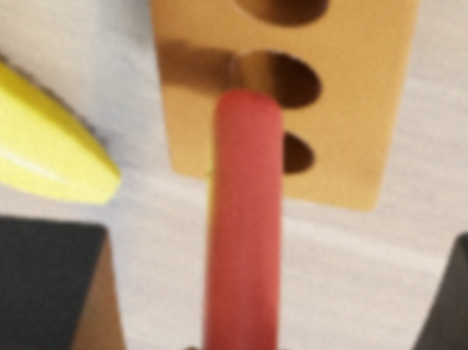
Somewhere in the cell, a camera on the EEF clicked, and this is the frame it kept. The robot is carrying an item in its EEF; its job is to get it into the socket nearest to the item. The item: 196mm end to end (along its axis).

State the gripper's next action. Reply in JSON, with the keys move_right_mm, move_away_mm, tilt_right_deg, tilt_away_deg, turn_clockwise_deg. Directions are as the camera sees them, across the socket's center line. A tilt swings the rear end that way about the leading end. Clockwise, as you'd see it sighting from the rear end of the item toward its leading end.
{"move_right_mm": 4.5, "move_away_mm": -0.9, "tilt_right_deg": -9, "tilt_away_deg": 0, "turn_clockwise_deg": 0}
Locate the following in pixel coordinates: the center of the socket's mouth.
x=274, y=81
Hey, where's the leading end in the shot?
x=246, y=98
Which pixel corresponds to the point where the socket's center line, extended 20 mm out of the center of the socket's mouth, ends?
x=251, y=157
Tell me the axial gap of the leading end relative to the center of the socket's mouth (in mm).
5.9 mm
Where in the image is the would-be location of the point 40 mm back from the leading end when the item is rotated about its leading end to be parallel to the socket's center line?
x=192, y=264
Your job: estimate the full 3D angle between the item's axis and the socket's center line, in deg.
9°
